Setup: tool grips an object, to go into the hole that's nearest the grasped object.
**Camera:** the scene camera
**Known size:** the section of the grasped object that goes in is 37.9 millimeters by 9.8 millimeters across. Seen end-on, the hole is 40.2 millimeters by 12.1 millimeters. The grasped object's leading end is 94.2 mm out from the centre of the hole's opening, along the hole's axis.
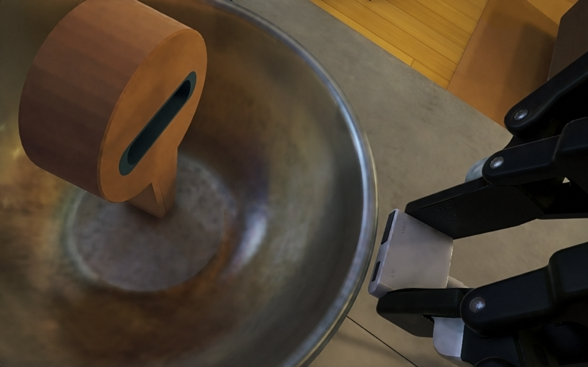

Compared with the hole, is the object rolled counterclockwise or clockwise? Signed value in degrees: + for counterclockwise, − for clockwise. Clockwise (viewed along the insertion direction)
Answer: -1
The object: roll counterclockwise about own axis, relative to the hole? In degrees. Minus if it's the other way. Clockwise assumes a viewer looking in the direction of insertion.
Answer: -1
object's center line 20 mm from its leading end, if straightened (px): (427, 270)
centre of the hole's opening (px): (161, 120)
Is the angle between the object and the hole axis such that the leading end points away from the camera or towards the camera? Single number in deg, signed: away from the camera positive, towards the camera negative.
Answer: 1
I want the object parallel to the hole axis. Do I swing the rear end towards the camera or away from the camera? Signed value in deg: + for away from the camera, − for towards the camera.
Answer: 1
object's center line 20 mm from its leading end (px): (427, 270)
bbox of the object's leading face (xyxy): [365, 207, 395, 292]
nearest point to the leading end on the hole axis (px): (392, 237)
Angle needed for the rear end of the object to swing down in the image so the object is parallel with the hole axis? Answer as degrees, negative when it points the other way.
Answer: 0
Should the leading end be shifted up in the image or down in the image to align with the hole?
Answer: up
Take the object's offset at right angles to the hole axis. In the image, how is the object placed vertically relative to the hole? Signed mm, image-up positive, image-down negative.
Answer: -5.4 mm
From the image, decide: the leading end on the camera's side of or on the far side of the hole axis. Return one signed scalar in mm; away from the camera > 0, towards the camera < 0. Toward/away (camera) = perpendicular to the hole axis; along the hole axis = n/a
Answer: 6.8
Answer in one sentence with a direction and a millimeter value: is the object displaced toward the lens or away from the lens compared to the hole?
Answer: It is displaced 6.8 mm away from the lens.
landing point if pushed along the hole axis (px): (160, 136)
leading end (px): (381, 247)
